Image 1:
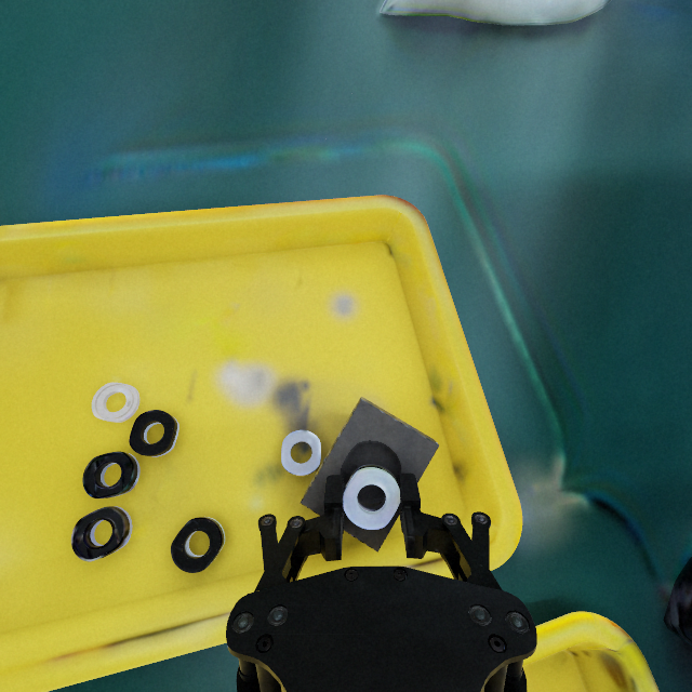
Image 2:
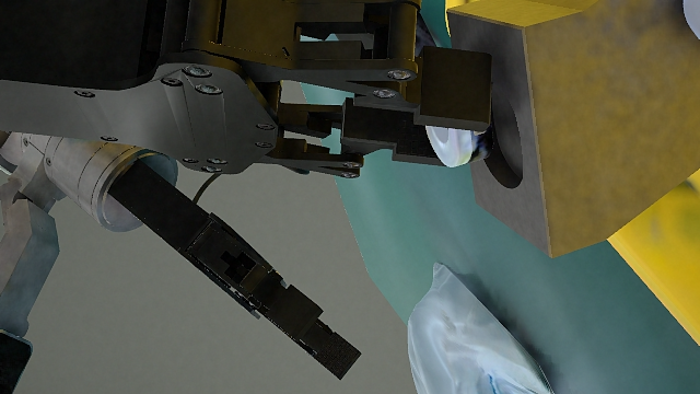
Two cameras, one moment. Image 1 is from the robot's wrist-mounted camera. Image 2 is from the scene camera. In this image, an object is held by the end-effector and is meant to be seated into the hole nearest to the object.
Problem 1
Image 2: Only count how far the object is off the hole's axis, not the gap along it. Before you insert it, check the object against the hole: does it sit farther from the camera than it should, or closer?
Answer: Farther
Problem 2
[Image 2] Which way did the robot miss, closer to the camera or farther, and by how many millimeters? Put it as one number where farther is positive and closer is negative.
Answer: +1.7 mm
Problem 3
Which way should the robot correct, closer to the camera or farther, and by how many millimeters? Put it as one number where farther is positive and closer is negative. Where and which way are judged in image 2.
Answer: -1.7 mm
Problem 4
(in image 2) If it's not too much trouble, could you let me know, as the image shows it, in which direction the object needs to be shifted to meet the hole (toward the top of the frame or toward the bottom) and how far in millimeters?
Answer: Toward the bottom of the frame, 8.4 mm
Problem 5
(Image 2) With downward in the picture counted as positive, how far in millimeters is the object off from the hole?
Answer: -8.4 mm
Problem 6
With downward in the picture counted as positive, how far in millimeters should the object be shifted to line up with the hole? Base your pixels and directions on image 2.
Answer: +8.4 mm
